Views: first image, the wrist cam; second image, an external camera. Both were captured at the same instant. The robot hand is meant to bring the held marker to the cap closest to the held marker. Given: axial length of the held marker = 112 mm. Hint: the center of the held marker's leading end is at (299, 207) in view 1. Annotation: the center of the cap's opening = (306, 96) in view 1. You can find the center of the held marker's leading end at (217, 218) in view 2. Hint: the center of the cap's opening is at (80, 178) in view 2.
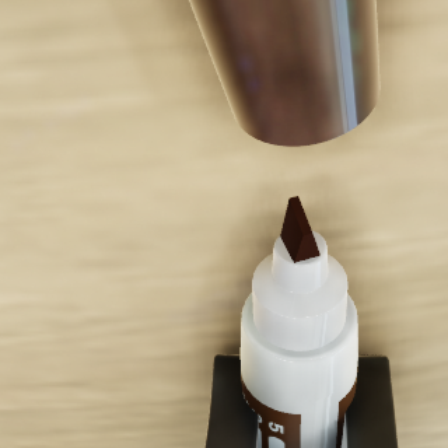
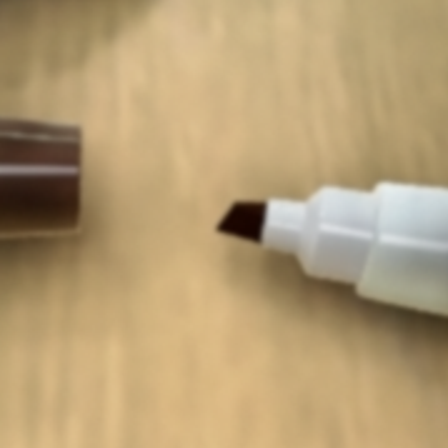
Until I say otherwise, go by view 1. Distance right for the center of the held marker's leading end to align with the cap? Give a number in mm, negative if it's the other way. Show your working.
Leading end at (299, 207), cap at (306, 96)
Gap along the axis ≈ 19.5 mm
Pushed straight in, it lands at (268, 82)
Its miss has a component of 33.8 px left
Scale that way ≈ 9.56 px/mm
Offset = 33.8 / 9.56 = 3.5 mm
So: 3.5
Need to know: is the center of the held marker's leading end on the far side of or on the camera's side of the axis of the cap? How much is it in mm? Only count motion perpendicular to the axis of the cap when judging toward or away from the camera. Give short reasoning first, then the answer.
View 1: leading end at (299, 207), cap at (306, 96)
View 2: leading end at (217, 218), cap at (80, 178)
Let g be the gap along the axis, d the offset away from view 1's camera, and s the offset to the right in view 1
s ≈ -3.5 mm
In view 1 it looks 12.9 mm out along the axis: 0.78 g - 0.62 d - 0.02 s = 12.9
In view 2 it looks 19.5 mm out along the axis: 1.0 g = 19.5
Solving: g = 19.5 mm, d = 3.8 mm
So: 3.8 mm to the far side
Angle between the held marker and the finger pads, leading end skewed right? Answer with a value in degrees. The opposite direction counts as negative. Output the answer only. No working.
-1
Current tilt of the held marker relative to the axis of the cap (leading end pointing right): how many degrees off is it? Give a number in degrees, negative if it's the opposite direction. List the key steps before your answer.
Leading end at (299, 207)
50 mm back along its center line: (297, 420)
If it were straight, that would be at (353, 413)
The difference has a component of 56.0 px left
At about 6.23 px/mm, that's 56.0 / 6.23 = 9.0 mm
Its tail end leans asin(9.0 / 50) = 10° that way, so its leading end points right
So: 10
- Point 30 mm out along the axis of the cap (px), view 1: (345, 278)
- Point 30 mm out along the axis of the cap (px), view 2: (295, 182)
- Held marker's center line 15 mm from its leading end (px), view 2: (326, 235)
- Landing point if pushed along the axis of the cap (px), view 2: (79, 215)
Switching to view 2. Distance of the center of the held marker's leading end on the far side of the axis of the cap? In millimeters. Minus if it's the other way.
0.4
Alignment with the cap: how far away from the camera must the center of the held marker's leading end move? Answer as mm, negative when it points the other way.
-0.4
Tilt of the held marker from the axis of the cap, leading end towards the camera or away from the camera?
Away
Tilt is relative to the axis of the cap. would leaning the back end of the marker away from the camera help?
yes
